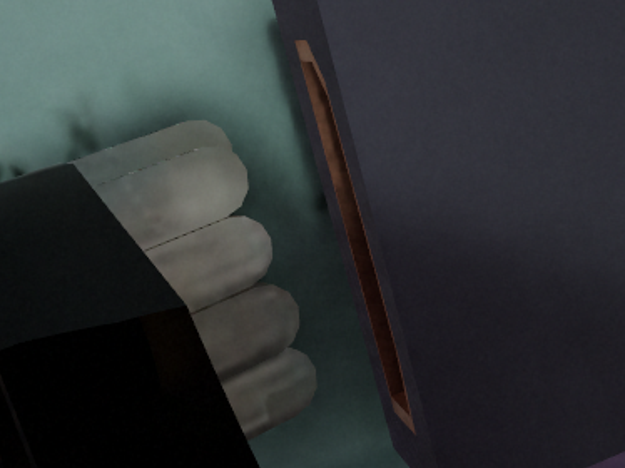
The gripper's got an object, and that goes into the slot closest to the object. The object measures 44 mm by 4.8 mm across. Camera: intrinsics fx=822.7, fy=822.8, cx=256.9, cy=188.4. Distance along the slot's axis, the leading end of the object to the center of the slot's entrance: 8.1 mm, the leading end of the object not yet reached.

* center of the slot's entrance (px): (358, 244)
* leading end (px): (275, 257)
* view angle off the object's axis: 69.8°
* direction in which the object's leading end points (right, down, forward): [0.87, -0.34, 0.36]
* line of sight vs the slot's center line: 75.1°
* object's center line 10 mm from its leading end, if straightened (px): (208, 280)
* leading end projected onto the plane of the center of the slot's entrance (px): (327, 239)
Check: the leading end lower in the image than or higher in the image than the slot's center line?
higher
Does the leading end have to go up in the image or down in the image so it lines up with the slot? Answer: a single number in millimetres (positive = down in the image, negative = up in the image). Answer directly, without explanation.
2
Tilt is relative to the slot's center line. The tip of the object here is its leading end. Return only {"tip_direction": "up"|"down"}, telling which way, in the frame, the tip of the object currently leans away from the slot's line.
{"tip_direction": "up"}
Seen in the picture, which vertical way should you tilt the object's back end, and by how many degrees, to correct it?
Up, 3.9°
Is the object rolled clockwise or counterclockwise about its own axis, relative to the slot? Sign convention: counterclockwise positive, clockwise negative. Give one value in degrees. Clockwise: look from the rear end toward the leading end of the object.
7.0
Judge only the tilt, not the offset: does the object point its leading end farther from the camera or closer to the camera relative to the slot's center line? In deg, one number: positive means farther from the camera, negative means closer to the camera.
11.1
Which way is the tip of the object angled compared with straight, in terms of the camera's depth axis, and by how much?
Away from the camera, 11.1°
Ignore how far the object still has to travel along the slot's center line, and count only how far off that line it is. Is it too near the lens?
No
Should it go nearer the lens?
Yes
